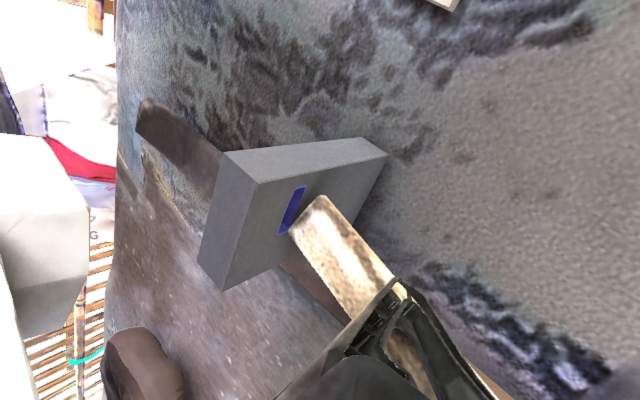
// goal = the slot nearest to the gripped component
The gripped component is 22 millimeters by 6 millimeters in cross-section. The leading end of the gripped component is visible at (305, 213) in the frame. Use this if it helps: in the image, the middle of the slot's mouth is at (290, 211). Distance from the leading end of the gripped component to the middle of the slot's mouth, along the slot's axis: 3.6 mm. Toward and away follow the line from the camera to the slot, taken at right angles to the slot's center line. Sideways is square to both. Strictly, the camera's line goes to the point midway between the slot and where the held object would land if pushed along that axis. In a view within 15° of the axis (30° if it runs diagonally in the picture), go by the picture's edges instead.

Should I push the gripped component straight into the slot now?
Not yet. Tilt the gripped component's rear end 9.6° toward the top of the picture, pivoting on its leading end. Twist it 18.1° anticlockwise, as seen from its rear end. Shift the gripped component 3 mm toward the bottom of the picture and 5 mm nearer to the camera. Then push it straight in.
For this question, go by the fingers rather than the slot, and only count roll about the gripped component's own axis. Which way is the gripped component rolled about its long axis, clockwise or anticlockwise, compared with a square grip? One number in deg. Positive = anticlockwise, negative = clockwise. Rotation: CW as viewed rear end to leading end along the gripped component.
-7.4
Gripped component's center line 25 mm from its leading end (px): (342, 260)
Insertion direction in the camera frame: [-0.70, -0.58, 0.42]
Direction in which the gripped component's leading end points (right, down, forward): [-0.58, -0.70, 0.42]
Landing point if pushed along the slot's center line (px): (299, 208)
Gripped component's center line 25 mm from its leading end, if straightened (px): (350, 252)
